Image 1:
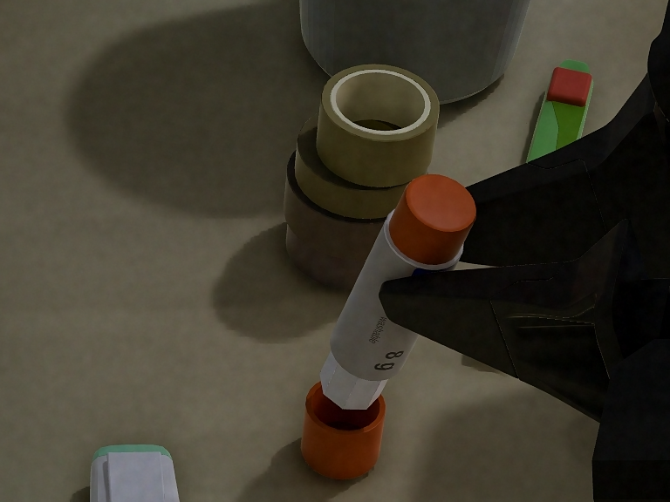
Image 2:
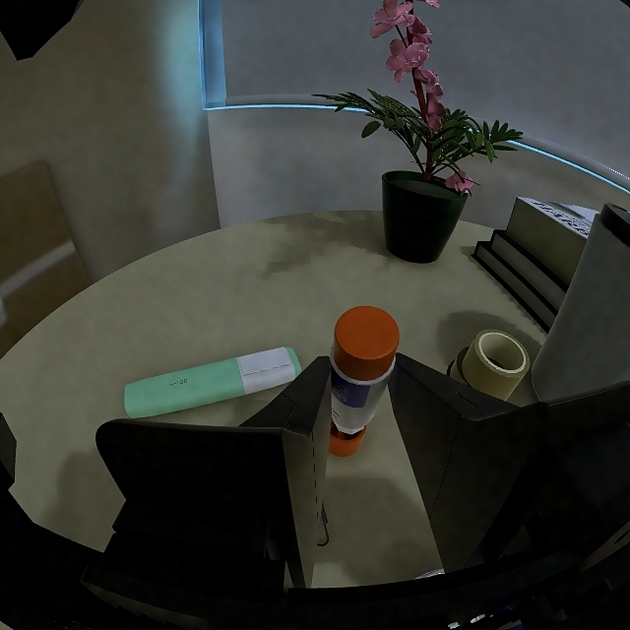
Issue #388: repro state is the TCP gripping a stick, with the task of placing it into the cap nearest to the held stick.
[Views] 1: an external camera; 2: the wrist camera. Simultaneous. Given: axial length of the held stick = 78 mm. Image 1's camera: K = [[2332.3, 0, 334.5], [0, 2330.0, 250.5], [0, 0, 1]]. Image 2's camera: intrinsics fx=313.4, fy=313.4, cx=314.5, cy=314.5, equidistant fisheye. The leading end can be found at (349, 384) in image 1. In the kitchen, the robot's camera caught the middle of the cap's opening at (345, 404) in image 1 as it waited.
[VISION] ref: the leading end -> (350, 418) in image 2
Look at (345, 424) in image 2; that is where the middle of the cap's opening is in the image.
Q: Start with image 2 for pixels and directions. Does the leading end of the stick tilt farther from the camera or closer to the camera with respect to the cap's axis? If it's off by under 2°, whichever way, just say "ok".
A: farther
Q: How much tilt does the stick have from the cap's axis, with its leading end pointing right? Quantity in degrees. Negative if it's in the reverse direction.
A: +1
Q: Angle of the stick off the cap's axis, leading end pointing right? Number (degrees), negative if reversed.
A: +1
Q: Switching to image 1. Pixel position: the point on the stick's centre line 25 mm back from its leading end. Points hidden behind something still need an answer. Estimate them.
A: (377, 329)
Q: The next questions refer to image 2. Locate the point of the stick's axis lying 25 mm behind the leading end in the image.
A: (353, 400)
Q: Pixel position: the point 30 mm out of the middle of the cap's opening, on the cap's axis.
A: (353, 390)
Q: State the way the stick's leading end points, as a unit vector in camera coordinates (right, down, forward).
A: [0.04, 0.59, 0.80]
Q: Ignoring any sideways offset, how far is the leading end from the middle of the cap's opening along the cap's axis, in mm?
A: 6.4 mm
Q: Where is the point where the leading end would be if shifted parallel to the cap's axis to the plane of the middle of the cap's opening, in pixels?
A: (348, 424)
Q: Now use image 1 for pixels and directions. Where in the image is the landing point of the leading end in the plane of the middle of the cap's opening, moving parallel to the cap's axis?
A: (347, 400)
